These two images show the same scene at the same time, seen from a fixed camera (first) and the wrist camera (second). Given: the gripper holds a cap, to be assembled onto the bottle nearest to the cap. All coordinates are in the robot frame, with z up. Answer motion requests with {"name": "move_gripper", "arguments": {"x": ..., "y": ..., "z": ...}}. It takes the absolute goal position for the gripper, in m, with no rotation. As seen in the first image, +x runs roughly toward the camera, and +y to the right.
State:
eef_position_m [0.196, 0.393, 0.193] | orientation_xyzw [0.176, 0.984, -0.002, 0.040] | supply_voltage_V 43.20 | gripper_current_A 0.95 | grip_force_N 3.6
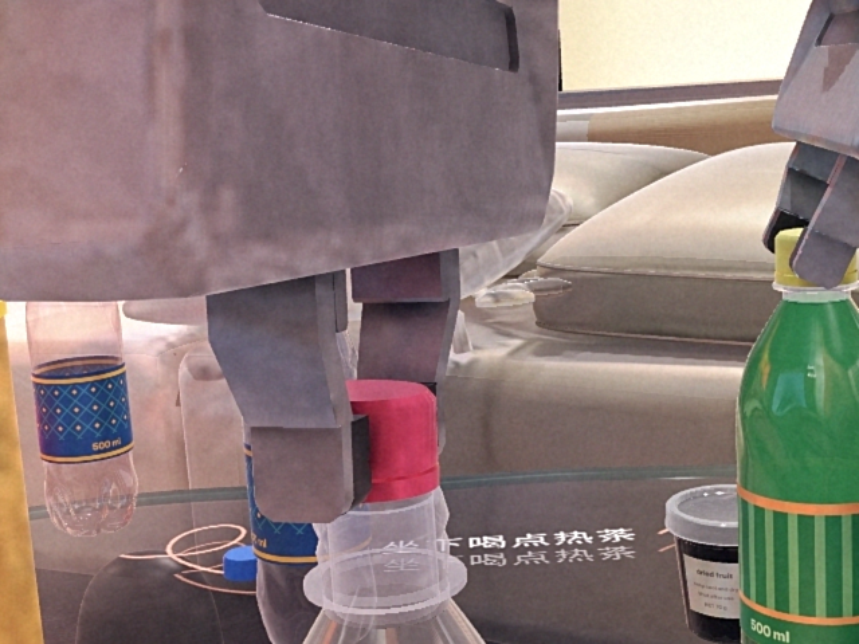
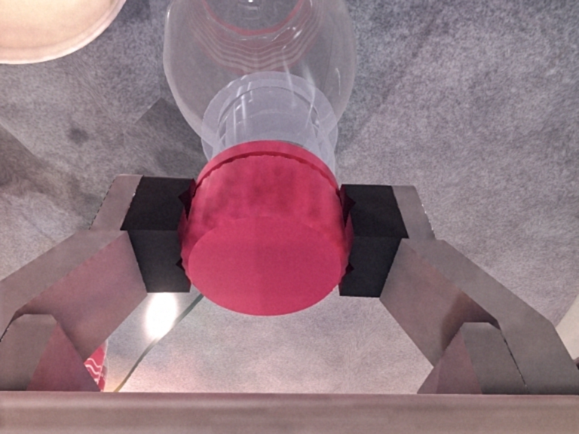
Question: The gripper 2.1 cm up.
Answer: {"name": "move_gripper", "arguments": {"x": 0.196, "y": 0.393, "z": 0.214}}
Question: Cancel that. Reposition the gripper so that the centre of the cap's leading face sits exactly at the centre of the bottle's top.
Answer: {"name": "move_gripper", "arguments": {"x": 0.199, "y": 0.396, "z": 0.192}}
